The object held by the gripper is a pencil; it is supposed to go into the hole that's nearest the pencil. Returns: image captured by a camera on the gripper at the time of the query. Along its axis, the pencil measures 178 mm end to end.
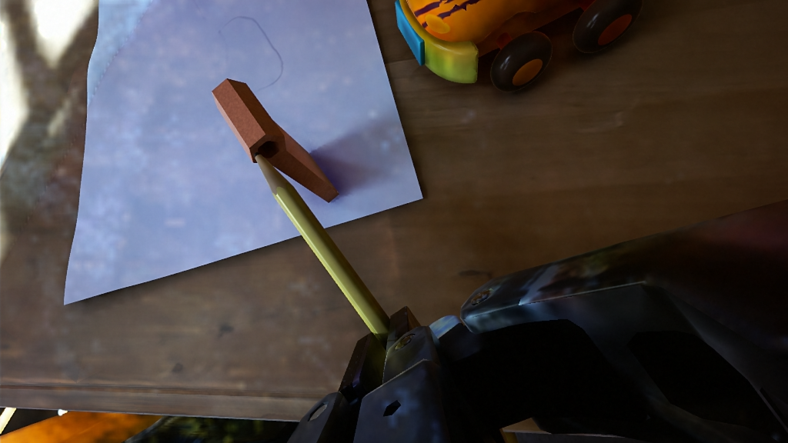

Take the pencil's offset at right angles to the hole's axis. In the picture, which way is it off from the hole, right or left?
left
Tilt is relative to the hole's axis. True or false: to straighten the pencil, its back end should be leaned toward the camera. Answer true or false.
true
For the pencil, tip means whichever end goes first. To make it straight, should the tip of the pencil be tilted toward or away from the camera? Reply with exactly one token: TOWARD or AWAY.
AWAY
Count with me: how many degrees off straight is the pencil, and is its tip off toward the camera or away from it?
18.8 degrees, toward the camera.
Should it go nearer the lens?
No
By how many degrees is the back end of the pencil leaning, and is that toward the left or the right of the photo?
2.1°, toward the right.
